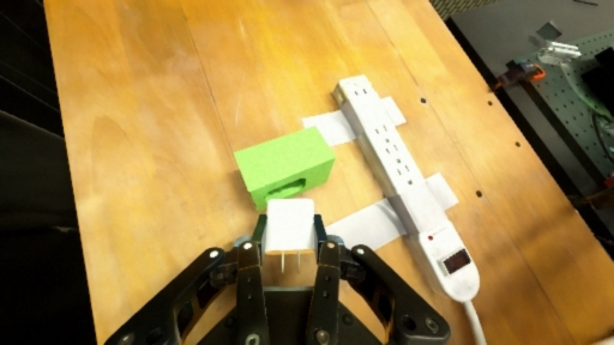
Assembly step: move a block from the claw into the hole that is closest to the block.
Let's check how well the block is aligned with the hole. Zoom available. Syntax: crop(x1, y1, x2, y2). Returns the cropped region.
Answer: crop(250, 150, 400, 300)
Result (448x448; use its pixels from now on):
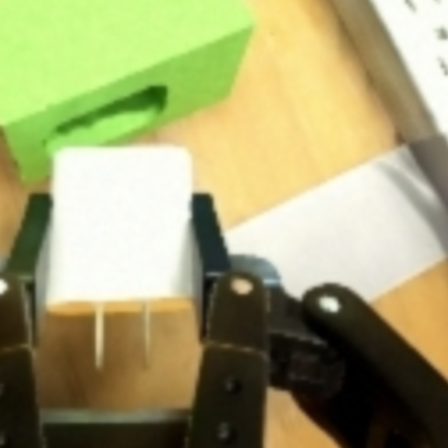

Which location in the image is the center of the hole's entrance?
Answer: (108, 123)

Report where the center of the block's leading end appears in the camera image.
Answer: (121, 162)

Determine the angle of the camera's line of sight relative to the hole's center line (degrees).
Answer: 68

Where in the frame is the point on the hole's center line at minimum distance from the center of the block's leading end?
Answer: (126, 160)

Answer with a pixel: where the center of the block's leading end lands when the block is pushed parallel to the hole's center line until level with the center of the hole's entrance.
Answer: (104, 124)

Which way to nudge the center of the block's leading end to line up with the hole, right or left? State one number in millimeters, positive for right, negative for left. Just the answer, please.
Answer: 1.5

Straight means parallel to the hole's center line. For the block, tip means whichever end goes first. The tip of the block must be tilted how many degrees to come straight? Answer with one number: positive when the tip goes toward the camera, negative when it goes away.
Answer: +4°

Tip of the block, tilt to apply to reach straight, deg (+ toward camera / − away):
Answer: 4°

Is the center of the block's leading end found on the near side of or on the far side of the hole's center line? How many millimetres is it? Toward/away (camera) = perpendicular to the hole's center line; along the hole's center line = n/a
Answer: Hard to tell from this view: probably between 2.0 mm to the near side and 11.0 mm to the far side. A closer look or another angle would help.

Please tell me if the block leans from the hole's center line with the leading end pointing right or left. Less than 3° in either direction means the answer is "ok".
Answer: right

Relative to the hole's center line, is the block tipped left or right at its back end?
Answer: left
